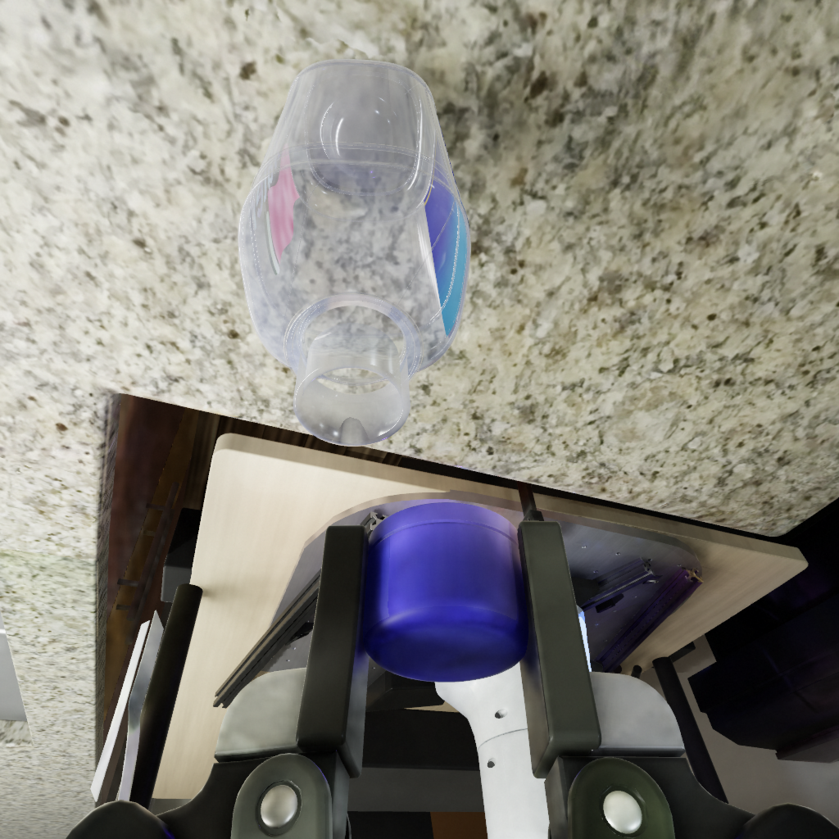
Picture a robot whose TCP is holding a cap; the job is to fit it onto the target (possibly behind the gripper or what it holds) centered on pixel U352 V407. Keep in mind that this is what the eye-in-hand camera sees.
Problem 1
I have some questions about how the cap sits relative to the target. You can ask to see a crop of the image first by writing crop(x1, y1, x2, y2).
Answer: crop(210, 320, 630, 740)
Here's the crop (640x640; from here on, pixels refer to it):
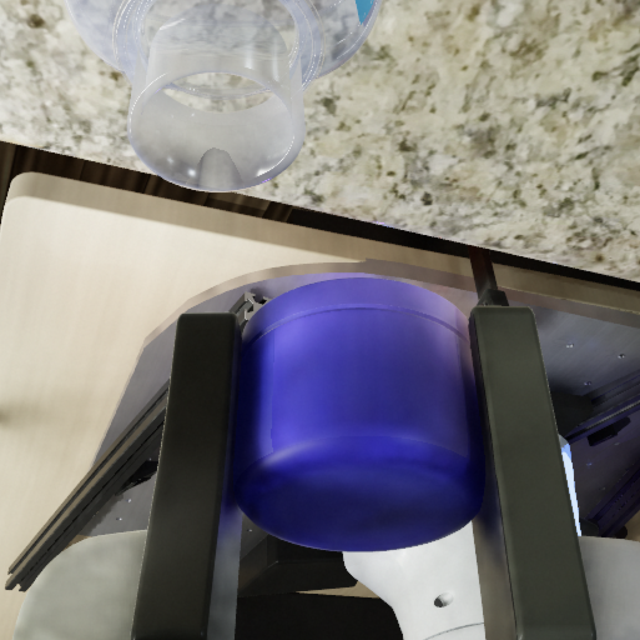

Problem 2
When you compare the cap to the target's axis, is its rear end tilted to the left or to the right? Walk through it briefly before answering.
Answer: Leading end at x=357, y=347
20 mm back along its center line: x=361, y=497
If it were straight, that would be at x=371, y=498
The difference has a component of 10.4 px to the left
At about 8.65 px/mm, that's 10.4 / 8.65 = 1.2 mm
Its rear end leans asin(1.2 / 20) = 3° that way, so its leading end points to the right
Answer: left

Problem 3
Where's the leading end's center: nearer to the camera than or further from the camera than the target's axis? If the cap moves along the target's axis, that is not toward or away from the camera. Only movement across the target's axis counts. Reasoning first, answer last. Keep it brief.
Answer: Leading end at x=357, y=347, target at x=216, y=132
Gap along the axis ≈ 26.9 mm
Pushed straight on, it lands at x=342, y=196
Its miss has a component of 67.8 px further from the camera
Scale that way ≈ 4.71 px/mm
Offset = 67.8 / 4.71 = 14.4 mm
Answer: further

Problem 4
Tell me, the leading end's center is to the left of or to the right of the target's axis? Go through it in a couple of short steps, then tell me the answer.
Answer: Leading end at x=357, y=347, target at x=216, y=132
Gap along the axis ≈ 26.9 mm
Pushed straight on, it lands at x=342, y=196
Its miss has a component of 123.1 px to the right
Scale that way ≈ 6.72 px/mm
Offset = 123.1 / 6.72 = 18.3 mm
Answer: right
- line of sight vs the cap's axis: 57°
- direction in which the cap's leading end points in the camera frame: [0.01, -0.70, 0.72]
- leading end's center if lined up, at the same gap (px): x=209, y=287
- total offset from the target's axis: 23.3 mm
